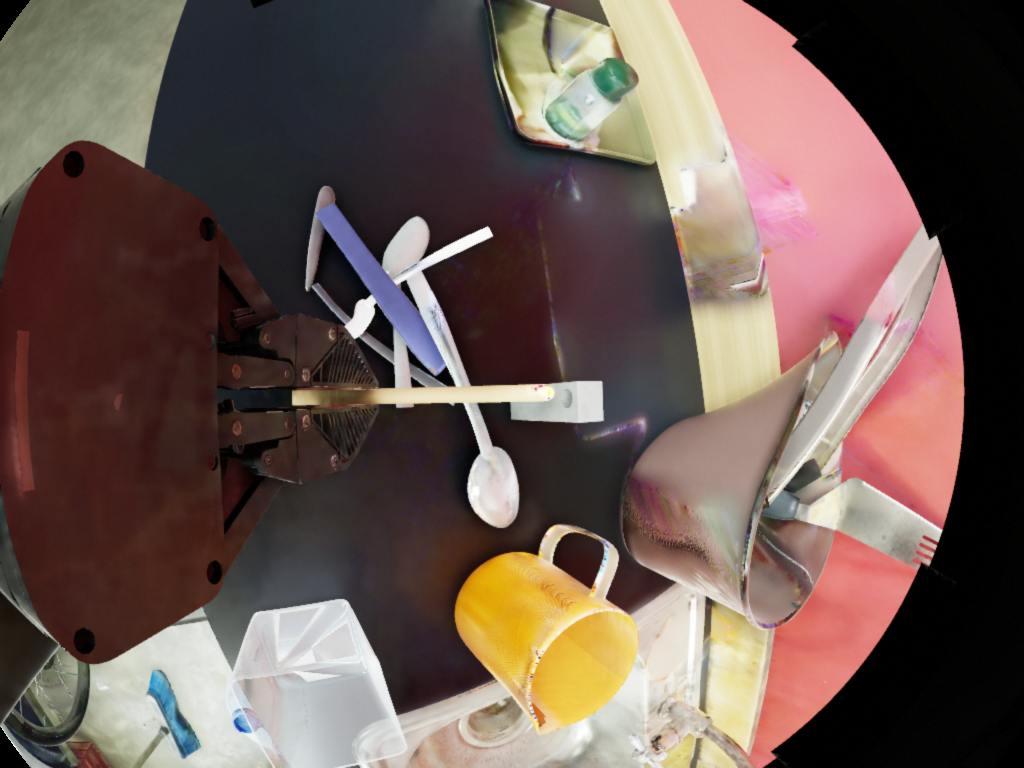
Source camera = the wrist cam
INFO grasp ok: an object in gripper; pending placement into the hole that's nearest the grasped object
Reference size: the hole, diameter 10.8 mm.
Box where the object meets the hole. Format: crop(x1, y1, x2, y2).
crop(500, 320, 620, 440)
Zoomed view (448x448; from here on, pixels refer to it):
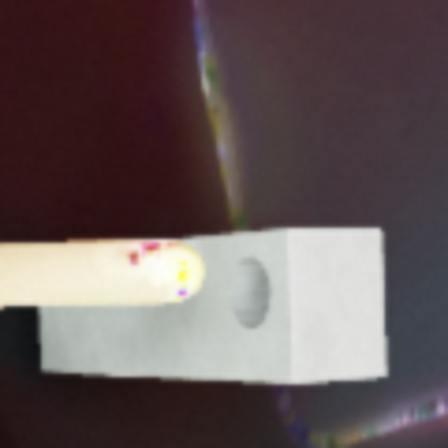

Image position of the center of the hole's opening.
x=249, y=292

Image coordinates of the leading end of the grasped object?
x=199, y=270

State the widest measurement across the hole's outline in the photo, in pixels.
72

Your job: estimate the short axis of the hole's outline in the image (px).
42

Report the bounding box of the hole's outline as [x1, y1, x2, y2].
[229, 256, 271, 328]

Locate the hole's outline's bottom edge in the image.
x=250, y=329

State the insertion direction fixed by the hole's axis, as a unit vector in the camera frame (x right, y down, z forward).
[0.89, -0.01, 0.46]

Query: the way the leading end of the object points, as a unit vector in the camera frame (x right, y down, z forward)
[0.91, -0.01, 0.41]

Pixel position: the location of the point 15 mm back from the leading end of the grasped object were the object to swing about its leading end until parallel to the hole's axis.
x=112, y=272

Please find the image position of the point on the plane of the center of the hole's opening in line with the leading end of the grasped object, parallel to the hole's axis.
x=225, y=270

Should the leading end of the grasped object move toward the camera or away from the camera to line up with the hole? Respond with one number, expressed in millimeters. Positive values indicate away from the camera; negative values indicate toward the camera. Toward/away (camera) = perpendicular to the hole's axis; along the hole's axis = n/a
-6.3

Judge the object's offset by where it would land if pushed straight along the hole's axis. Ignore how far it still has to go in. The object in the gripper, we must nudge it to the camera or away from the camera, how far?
To the camera, 6.3 mm.

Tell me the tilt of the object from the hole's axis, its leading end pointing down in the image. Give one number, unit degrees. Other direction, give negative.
0

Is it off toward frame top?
Yes

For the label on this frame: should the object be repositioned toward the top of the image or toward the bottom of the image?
Bottom

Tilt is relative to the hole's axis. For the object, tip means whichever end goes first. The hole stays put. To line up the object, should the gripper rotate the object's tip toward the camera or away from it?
Rotate the tip 3° away from the camera.

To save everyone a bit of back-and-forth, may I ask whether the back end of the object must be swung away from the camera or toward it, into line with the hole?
Toward
